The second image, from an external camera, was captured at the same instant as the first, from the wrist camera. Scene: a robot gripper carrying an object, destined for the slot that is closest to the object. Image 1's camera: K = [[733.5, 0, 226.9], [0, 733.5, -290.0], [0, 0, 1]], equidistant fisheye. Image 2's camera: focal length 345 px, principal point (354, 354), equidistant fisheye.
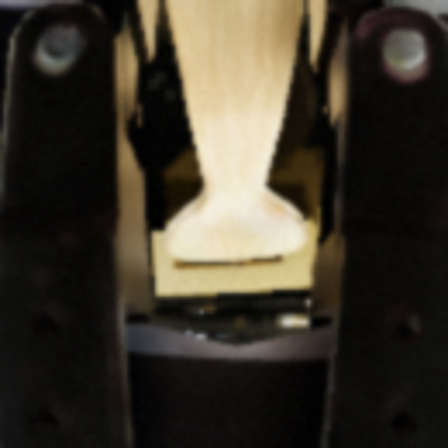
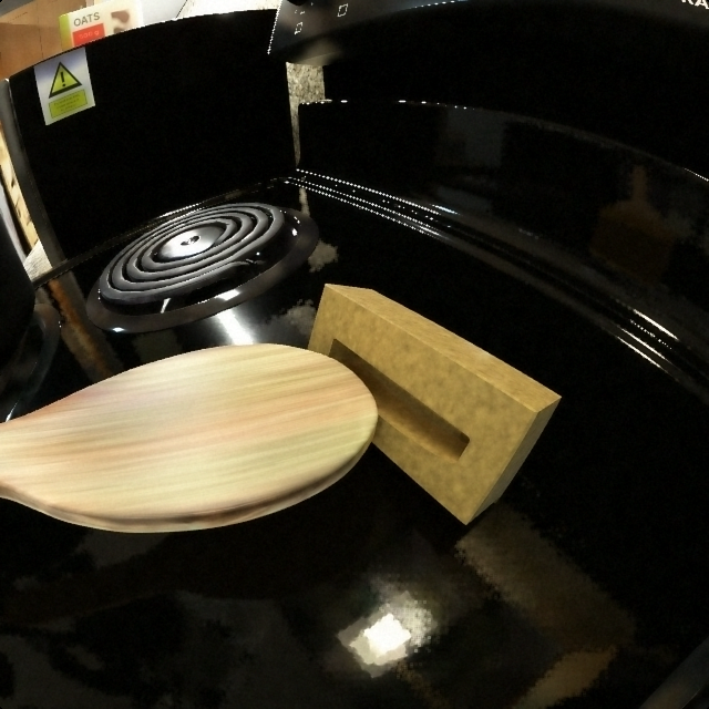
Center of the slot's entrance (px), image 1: (226, 256)
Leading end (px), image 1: (236, 256)
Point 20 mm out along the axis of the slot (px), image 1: (216, 259)
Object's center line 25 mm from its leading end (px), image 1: (236, 245)
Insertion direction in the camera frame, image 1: [0.23, 0.61, 0.76]
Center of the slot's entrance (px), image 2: (385, 398)
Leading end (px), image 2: (363, 388)
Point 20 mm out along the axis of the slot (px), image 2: (325, 408)
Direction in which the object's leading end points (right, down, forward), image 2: [0.90, -0.15, 0.41]
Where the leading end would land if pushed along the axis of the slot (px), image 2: (372, 387)
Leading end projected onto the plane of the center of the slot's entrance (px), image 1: (237, 255)

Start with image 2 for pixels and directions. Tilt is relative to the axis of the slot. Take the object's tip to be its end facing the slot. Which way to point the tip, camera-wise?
Away from the camera.

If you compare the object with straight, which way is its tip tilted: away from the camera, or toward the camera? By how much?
Toward the camera, 19 degrees

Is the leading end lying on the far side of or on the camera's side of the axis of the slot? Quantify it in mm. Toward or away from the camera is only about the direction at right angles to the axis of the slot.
4.2 mm to the far side

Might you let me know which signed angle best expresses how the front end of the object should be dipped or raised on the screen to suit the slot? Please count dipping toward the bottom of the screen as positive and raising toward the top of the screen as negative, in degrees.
+3°

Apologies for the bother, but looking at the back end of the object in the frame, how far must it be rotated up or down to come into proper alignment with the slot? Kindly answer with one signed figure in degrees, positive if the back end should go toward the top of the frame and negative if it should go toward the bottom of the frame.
+3°
